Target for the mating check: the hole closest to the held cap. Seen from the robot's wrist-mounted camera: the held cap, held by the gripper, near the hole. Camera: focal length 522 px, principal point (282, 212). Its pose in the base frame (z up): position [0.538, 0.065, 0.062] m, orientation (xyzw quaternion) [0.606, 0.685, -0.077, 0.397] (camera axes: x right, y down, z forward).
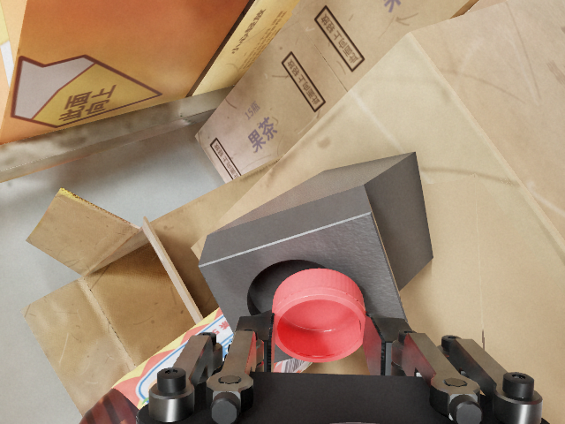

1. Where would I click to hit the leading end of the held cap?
(317, 300)
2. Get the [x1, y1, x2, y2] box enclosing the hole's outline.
[247, 259, 345, 340]
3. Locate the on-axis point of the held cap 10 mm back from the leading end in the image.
(318, 316)
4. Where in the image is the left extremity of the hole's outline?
(247, 303)
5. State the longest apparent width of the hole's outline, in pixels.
99
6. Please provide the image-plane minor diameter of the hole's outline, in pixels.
80
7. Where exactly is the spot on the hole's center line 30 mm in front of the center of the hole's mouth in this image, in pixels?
(296, 347)
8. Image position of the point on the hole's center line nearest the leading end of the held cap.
(296, 306)
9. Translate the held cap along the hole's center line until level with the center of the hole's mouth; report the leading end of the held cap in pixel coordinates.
(317, 295)
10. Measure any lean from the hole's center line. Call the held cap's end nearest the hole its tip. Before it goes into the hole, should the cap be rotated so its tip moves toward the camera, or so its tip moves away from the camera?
It should be rotated so its tip moves away from the camera.
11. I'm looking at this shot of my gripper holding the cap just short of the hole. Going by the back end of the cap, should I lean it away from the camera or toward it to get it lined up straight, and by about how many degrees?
Toward the camera, 7°
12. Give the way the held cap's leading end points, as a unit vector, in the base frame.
[-0.12, -0.61, -0.78]
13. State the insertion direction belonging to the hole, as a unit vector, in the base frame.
[0.00, -0.62, -0.78]
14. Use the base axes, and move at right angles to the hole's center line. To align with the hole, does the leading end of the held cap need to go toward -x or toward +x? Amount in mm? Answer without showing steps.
3.2 mm +x
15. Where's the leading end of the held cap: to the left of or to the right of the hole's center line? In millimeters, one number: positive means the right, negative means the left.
9.5
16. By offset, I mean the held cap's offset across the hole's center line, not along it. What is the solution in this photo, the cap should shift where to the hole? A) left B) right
A
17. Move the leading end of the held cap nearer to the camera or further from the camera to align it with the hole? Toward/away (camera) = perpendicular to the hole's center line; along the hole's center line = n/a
Further
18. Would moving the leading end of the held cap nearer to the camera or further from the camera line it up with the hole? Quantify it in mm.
3.2 mm further
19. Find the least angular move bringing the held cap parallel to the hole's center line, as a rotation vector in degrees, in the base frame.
[-1, -6, 4]
